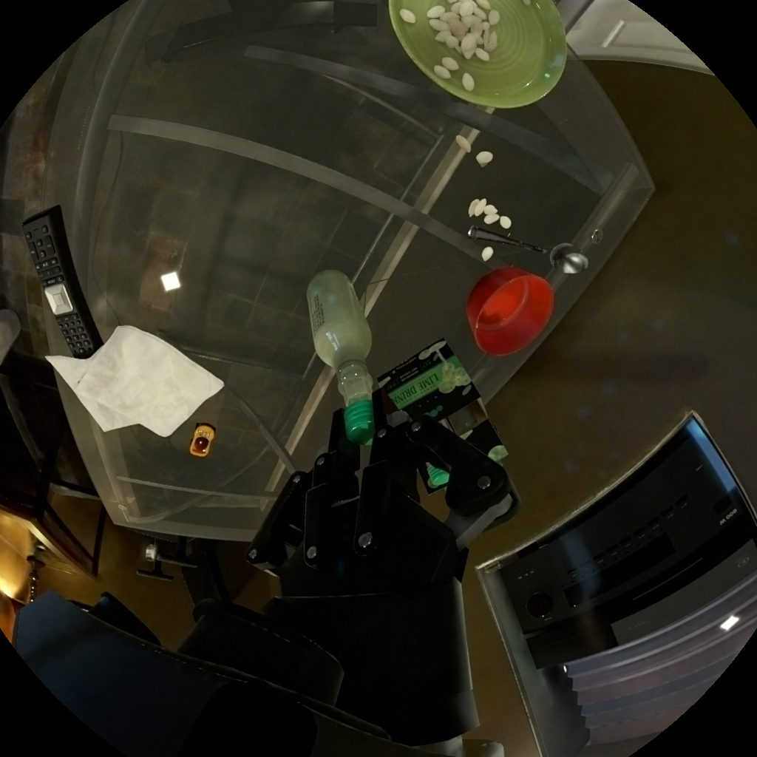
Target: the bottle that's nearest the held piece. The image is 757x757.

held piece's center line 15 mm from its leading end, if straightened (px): [369, 430]

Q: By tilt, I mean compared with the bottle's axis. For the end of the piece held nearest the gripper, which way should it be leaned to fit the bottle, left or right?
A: right

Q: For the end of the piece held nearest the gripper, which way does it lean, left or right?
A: left
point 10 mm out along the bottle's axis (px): [363, 413]
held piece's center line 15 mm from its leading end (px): [367, 431]

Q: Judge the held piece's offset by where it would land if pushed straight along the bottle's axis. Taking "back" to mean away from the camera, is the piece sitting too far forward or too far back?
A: too far forward
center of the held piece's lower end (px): [364, 411]
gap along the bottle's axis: 14.8 mm
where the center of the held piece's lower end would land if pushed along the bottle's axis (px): [359, 394]
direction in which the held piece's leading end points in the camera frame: [-0.15, -0.71, 0.68]

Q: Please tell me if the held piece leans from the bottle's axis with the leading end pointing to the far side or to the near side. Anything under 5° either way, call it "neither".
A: neither
